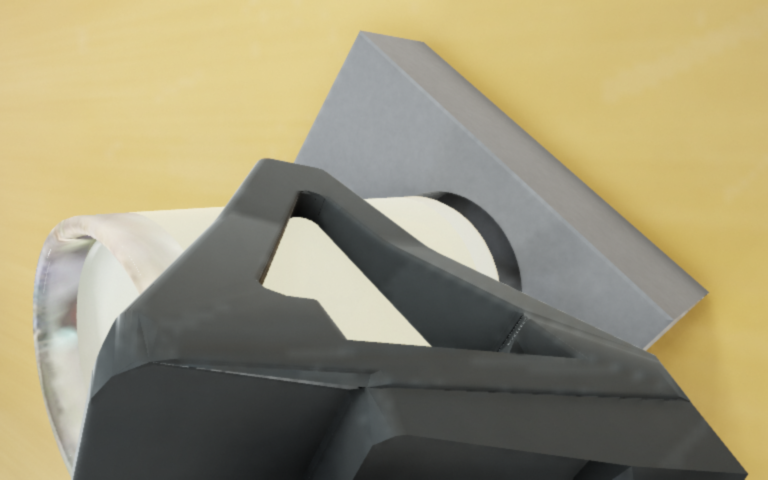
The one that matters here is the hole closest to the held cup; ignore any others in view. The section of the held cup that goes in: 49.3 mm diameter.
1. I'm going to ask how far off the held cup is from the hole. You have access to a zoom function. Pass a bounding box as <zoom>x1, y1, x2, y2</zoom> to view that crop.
<zoom>290, 110, 660, 480</zoom>
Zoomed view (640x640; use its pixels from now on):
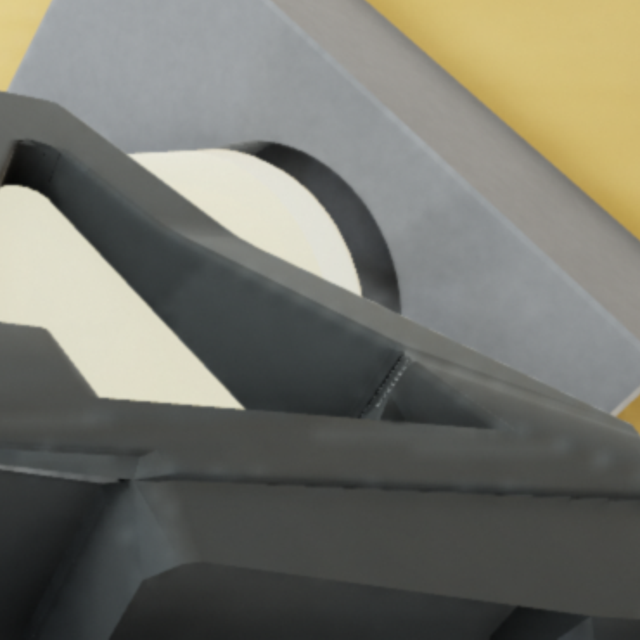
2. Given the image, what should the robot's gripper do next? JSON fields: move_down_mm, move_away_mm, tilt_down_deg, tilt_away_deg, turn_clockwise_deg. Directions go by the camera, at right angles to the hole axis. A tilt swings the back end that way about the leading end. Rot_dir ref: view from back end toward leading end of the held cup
{"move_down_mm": 0.0, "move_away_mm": 2.8, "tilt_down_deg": 1, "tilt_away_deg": -3, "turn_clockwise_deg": 0}
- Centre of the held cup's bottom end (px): [236, 304]
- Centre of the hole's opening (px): [258, 297]
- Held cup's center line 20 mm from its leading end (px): [145, 331]
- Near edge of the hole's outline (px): [391, 255]
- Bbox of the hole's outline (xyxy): [140, 140, 401, 450]
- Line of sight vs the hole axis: 37°
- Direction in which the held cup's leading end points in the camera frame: [0.67, -0.13, 0.73]
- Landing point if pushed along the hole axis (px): [272, 293]
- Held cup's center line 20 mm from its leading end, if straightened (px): [150, 331]
